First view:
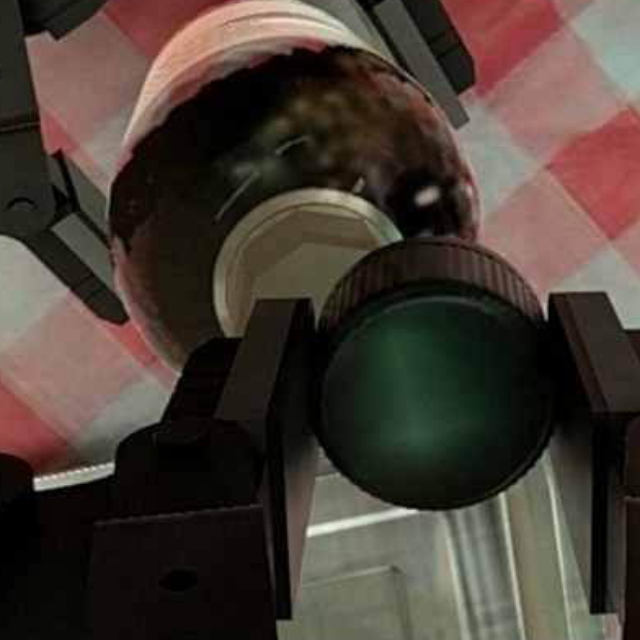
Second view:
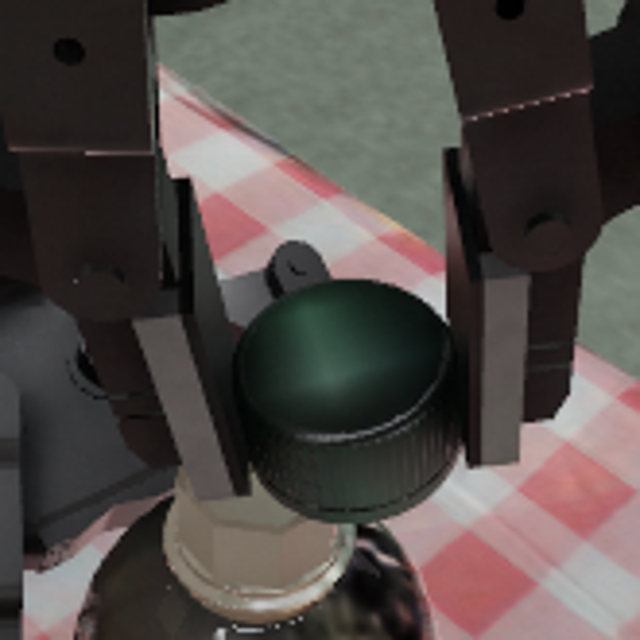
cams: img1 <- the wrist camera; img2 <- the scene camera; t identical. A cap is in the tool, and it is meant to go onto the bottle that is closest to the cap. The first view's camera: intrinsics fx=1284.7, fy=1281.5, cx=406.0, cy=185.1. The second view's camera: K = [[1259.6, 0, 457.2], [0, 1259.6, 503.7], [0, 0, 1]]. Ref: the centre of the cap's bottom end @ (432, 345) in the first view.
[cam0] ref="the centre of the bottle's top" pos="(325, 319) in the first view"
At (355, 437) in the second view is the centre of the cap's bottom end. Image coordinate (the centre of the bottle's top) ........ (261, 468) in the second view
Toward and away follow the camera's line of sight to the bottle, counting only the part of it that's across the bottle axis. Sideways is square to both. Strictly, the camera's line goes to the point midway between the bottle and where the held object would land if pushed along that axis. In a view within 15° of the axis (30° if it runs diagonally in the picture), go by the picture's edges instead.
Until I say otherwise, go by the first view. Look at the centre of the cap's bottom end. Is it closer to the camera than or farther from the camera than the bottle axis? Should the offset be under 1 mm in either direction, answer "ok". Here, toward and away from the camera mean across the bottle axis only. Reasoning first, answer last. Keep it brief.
The first view: leading end at (432, 345), bottle at (325, 319)
The second view: leading end at (355, 437), bottle at (261, 468)
Let g be the gap along the axis, d the offset away from the first view's camera, and s the offset to the right in the first view
s ≈ 11.4 mm
In the first view it looks 7.2 mm out along the axis: 0.32 g + 0.94 d - 0.1 s = 7.2
In the second view it looks 4.6 mm out along the axis: 0.65 g - 0.7 d + 0.3 s = 4.6
Solving: g = 8.3 mm, d = 6.0 mm
Answer: farther
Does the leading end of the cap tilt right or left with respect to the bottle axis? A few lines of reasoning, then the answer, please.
Leading end at (432, 345)
10 mm back along its center line: (433, 377)
If it were straight, that would be at (446, 372)
The difference has a component of 14.1 px left
At about 8.34 px/mm, that's 14.1 / 8.34 = 1.7 mm
Its rear end leans asin(1.7 / 10) = 10° that way, so its leading end points right
Answer: right
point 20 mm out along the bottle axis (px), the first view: (341, 371)
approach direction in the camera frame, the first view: [-0.16, -0.20, 0.97]
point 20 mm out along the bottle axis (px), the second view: (263, 370)
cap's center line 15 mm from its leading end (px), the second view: (345, 367)
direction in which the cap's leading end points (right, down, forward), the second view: [0.02, 0.56, 0.83]
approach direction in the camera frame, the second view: [-0.13, 0.62, 0.77]
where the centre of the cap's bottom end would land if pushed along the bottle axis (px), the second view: (351, 475)
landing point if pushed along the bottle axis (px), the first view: (421, 325)
